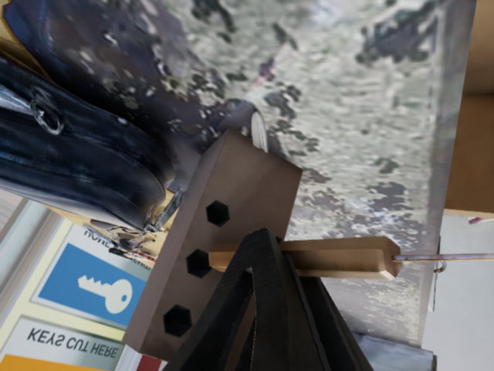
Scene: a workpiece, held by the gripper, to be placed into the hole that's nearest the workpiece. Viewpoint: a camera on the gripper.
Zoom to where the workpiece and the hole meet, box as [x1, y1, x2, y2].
[150, 200, 250, 300]
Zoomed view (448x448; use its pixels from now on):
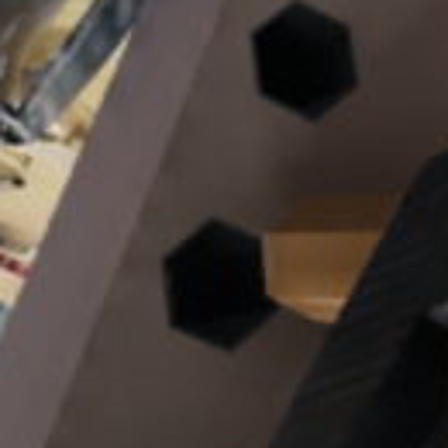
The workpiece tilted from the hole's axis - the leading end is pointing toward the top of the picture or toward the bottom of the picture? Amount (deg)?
7 degrees up
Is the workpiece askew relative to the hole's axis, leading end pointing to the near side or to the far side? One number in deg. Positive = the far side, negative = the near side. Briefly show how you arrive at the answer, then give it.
Leading end at [301, 259]
10 mm back along its center line: [363, 259]
If it were straight, that would be at [344, 248]
The difference has a component of 17.1 px to the far side
At about 10.24 px/mm, that's 17.1 / 10.24 = 1.7 mm
Its tail end leans asin(1.7 / 10) = 10° that way, so its leading end points to the near side
=> -10
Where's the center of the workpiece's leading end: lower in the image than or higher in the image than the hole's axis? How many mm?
0.5 mm higher
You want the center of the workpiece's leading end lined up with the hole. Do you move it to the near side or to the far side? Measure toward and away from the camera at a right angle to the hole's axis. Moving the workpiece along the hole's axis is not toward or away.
Near side
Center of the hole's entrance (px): [221, 284]
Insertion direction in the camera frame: [-0.46, 0.27, 0.85]
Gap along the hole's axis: 9.2 mm
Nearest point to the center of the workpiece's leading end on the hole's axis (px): [255, 276]
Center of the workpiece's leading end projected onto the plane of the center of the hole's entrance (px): [265, 268]
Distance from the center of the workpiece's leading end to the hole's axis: 4.9 mm
